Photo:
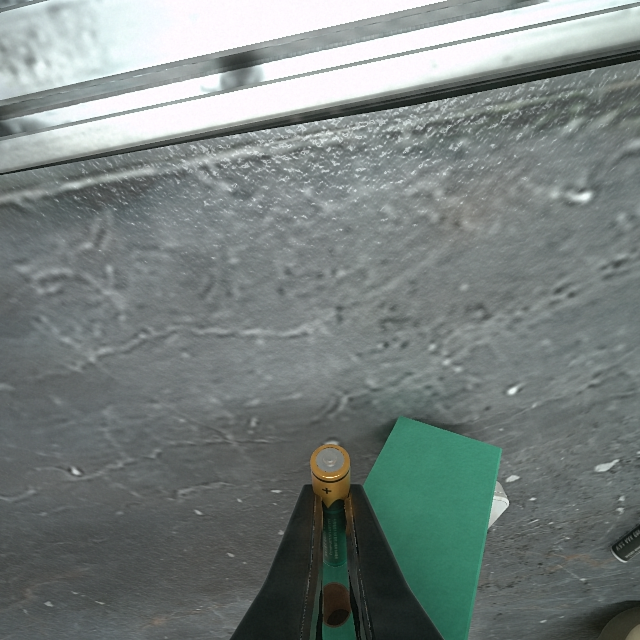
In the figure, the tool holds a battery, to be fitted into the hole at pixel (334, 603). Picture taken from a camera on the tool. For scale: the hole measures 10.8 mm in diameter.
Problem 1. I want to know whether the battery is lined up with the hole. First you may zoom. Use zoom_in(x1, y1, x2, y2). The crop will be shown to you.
zoom_in(210, 410, 440, 640)
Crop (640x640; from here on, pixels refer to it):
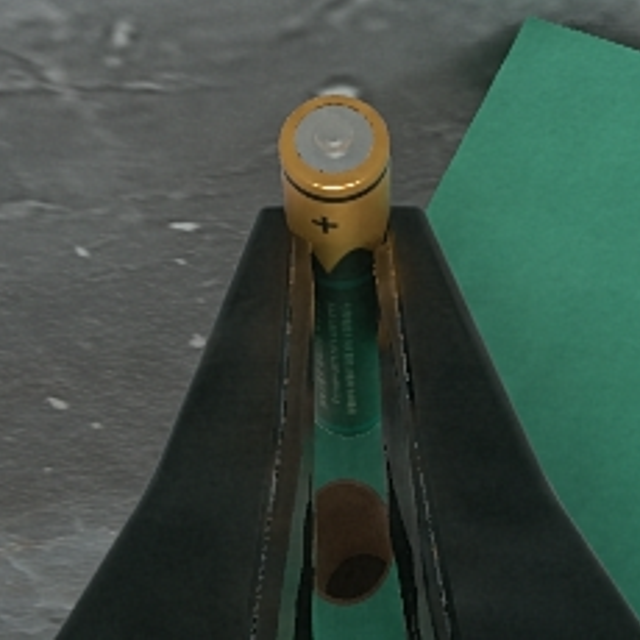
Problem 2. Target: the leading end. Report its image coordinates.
(347, 389)
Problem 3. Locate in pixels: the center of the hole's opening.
(345, 539)
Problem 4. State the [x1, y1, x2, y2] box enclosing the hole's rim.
[300, 483, 391, 599]
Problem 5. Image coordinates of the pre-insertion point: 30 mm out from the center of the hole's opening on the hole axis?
(307, 407)
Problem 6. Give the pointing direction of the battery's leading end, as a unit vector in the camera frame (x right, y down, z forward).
[0.05, 0.88, 0.48]
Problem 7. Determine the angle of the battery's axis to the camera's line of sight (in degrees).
26°
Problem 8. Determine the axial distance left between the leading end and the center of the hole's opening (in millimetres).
17.5 mm
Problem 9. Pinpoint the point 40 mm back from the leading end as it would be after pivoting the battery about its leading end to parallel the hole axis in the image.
(294, 166)
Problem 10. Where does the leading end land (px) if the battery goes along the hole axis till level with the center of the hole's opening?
(365, 463)
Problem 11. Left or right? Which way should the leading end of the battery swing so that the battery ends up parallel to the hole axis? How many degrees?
Right, 5°
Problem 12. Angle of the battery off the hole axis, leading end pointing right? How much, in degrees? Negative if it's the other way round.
-5
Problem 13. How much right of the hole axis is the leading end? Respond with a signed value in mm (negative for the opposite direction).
4.6
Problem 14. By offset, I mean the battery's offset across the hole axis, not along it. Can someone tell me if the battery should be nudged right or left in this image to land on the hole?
It should be nudged left.
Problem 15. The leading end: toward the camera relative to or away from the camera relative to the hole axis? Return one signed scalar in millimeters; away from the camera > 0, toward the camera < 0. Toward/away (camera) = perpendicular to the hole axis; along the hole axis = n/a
6.3
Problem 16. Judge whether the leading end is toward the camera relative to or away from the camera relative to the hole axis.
Away
